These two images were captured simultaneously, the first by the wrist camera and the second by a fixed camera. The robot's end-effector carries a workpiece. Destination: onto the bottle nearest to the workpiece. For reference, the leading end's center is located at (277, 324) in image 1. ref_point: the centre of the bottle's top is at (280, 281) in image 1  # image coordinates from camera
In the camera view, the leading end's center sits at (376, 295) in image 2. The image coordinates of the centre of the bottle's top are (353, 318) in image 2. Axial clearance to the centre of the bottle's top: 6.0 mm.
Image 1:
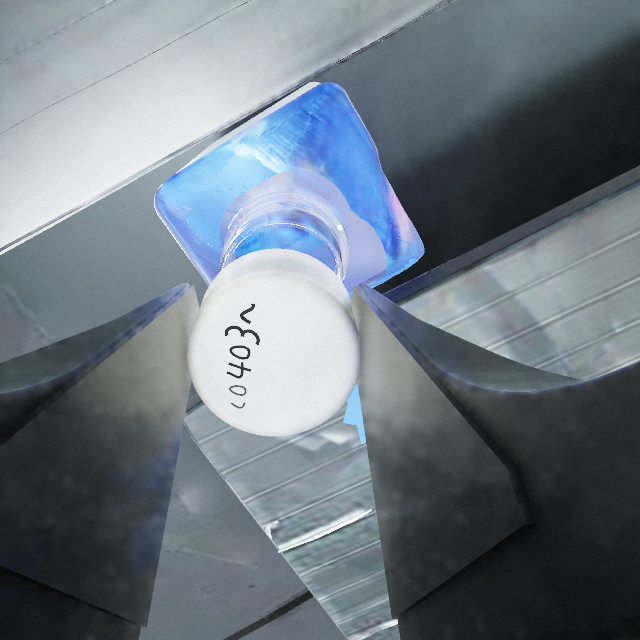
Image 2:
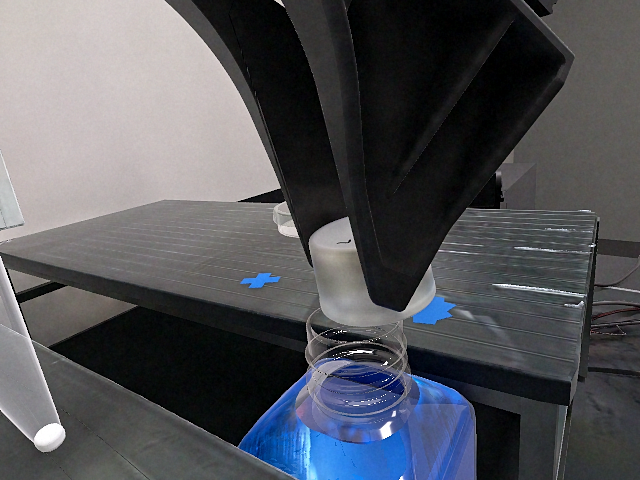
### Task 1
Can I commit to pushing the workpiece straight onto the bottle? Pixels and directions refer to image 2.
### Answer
Not yet. Tilt the workpiece's back end 6° right and 3° away from the camera, pivoting on its leading end. Move the workpiece 9 mm left and 4 mm towards the camera. Then slide it straight on.
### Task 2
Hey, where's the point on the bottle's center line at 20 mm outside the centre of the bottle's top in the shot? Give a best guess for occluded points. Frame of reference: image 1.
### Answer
(278, 311)
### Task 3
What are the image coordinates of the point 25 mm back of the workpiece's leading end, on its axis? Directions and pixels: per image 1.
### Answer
(274, 359)
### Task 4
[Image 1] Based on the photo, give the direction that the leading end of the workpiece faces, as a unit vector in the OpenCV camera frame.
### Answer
[-0.05, -0.30, 0.95]
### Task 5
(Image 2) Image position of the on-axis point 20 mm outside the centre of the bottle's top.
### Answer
(348, 264)
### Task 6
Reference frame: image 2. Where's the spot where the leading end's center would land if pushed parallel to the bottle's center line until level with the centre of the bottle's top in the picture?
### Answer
(378, 310)
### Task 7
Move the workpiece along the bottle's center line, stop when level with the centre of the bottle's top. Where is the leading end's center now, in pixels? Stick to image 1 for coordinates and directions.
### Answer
(278, 315)
